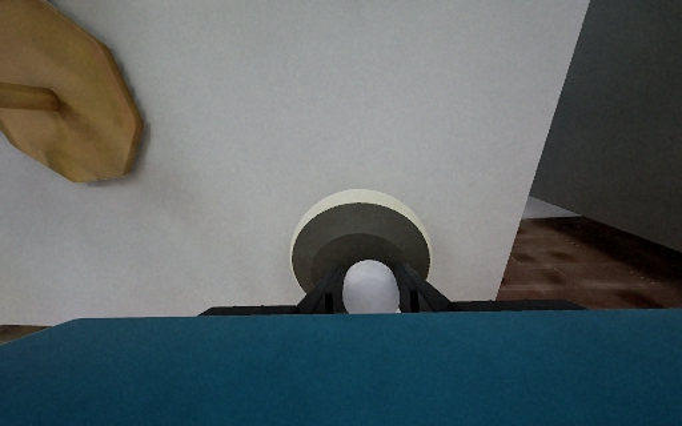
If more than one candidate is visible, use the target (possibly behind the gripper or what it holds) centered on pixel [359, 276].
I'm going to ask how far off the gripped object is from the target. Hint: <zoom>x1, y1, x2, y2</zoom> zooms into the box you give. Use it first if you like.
<zoom>260, 150, 510, 400</zoom>
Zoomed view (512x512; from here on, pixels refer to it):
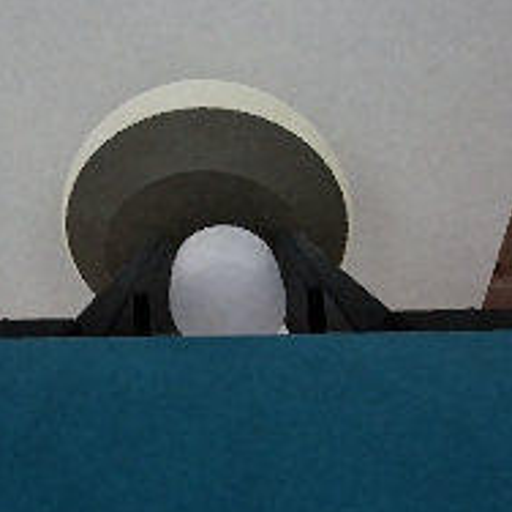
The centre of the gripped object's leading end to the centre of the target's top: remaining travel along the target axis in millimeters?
16 mm
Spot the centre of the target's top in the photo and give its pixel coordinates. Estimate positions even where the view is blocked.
[203, 260]
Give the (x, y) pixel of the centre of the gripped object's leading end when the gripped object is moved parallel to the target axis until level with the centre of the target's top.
[221, 239]
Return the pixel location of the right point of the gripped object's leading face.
[278, 273]
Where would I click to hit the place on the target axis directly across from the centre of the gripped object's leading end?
[204, 296]
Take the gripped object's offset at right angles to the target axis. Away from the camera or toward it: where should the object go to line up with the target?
Away from it
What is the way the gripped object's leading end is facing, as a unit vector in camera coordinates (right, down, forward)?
[0.10, -0.18, 0.98]
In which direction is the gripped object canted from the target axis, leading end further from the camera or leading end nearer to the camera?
Further
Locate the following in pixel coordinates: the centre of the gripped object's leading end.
[224, 273]
